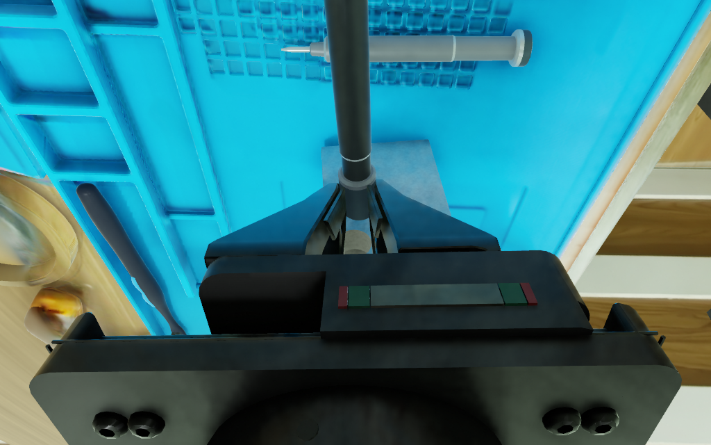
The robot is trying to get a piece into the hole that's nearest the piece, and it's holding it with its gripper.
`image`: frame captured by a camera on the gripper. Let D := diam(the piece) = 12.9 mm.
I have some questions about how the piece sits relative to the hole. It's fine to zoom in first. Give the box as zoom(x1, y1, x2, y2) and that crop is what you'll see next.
zoom(230, 70, 470, 310)
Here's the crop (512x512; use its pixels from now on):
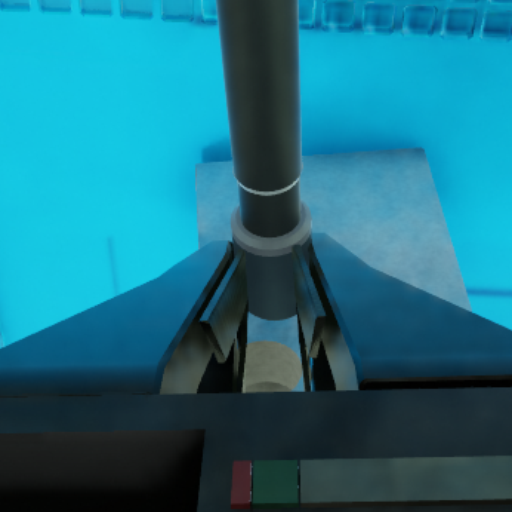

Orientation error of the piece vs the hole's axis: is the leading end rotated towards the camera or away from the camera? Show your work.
Leading end at (275, 293)
50 mm back along its center line: (260, 60)
If it were straight, that would be at (266, 40)
The difference has a component of 17.9 px towards the camera
At about 4.12 px/mm, that's 17.9 / 4.12 = 4.3 mm
Its back end leans asin(4.3 / 50) = 5° that way, so its leading end points away from the camera
Final answer: away

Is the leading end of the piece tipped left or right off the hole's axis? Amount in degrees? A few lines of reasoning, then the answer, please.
Leading end at (275, 293)
50 mm back along its center line: (260, 60)
If it were straight, that would be at (266, 40)
The difference has a component of 7.2 px left
At about 7.4 px/mm, that's 7.2 / 7.4 = 1.0 mm
Its back end leans asin(1.0 / 50) = 1° that way, so its leading end points right
Final answer: right, 1 degree

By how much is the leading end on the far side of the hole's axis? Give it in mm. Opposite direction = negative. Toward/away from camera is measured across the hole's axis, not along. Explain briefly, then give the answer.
Leading end at (275, 293), hole at (263, 369)
Gap along the axis ≈ 18.2 mm
Pushed straight in, it lands at (278, 360)
Its miss has a component of 8.9 px away from the camera
Scale that way ≈ 4.1 px/mm
Offset = 8.9 / 4.1 = 2.2 mm
Final answer: 2.2
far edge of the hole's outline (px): (262, 340)
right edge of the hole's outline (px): (302, 368)
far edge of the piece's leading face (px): (274, 265)
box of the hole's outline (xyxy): [225, 340, 302, 400]
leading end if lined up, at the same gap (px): (260, 303)
